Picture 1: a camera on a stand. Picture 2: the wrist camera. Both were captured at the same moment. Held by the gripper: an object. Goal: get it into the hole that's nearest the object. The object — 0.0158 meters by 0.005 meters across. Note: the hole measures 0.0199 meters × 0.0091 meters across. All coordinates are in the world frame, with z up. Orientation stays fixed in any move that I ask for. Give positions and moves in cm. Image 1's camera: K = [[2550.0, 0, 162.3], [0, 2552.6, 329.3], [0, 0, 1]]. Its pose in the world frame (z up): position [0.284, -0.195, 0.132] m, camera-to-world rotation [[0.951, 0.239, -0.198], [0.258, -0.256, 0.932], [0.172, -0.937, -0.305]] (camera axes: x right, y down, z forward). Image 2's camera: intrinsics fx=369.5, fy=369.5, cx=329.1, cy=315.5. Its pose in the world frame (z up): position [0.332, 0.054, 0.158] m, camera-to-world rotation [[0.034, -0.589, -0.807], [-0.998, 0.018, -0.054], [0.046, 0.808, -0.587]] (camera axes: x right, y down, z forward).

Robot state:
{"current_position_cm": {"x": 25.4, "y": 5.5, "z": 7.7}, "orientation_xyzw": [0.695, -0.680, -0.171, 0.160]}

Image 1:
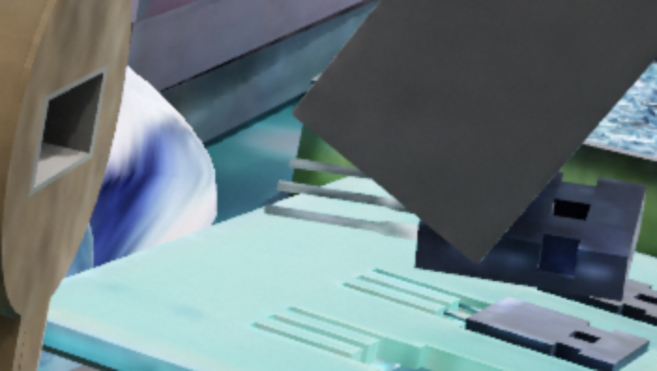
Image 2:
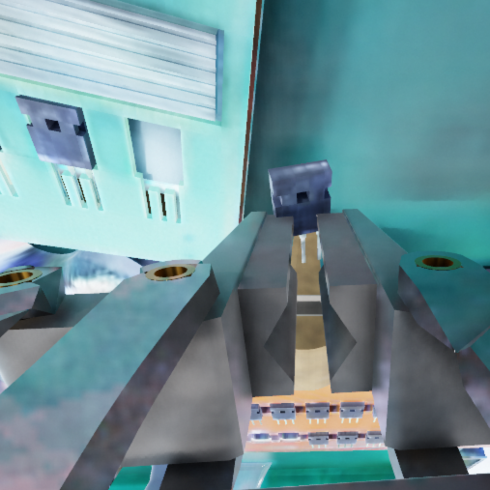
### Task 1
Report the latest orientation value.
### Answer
[0.695, -0.680, -0.171, 0.160]
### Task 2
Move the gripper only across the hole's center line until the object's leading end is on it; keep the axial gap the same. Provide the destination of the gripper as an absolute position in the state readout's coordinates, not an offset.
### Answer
{"x": 25.4, "y": 5.5, "z": 7.8}
